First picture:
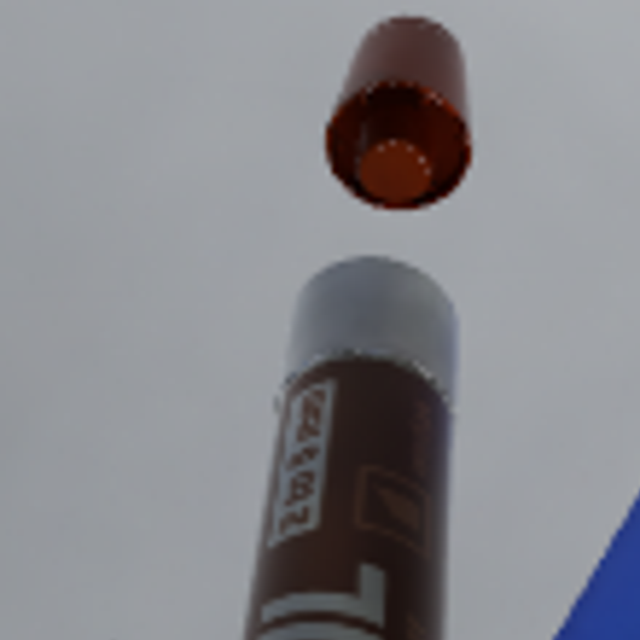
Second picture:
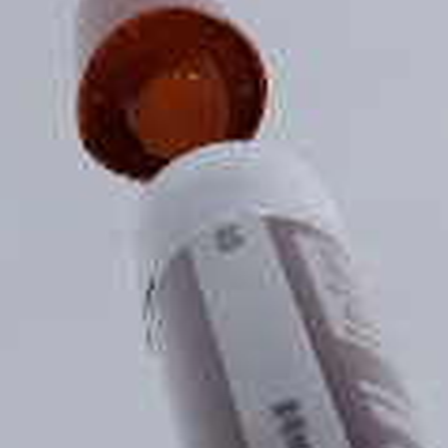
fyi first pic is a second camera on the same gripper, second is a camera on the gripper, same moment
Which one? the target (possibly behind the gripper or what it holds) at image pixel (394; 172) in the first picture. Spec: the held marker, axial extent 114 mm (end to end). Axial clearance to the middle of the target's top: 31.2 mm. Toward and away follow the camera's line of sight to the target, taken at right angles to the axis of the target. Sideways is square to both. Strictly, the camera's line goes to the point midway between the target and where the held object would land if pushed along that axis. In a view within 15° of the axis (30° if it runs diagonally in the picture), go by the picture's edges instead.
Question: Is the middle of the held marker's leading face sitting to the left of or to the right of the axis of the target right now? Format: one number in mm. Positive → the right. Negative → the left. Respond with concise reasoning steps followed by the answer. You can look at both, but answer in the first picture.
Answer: Leading end at (373, 325), target at (394, 172)
Gap along the axis ≈ 31.2 mm
Pushed straight on, it lands at (394, 172)
Its miss has a component of 0.4 px to the right
Scale that way ≈ 8.31 px/mm
Offset = 0.4 / 8.31 = 0.0 mm
So: 0.0
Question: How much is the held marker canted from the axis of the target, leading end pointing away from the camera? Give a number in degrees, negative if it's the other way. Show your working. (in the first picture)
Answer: If it were straight, the held marker would be seen about 37° from end-on
It's seen about 35° from end-on
Its tail end leans 37 - 35 = 2° nearer to the camera, so its leading end points further from the camera
So: 2
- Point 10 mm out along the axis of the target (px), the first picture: (388, 217)
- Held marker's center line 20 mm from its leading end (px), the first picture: (361, 446)
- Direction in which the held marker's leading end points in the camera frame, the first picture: [0.14, -0.49, 0.86]
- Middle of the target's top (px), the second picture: (181, 117)
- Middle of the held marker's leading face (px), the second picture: (231, 239)
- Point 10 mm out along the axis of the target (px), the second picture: (196, 153)
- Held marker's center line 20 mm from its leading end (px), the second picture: (262, 331)
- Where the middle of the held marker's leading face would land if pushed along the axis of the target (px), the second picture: (180, 116)
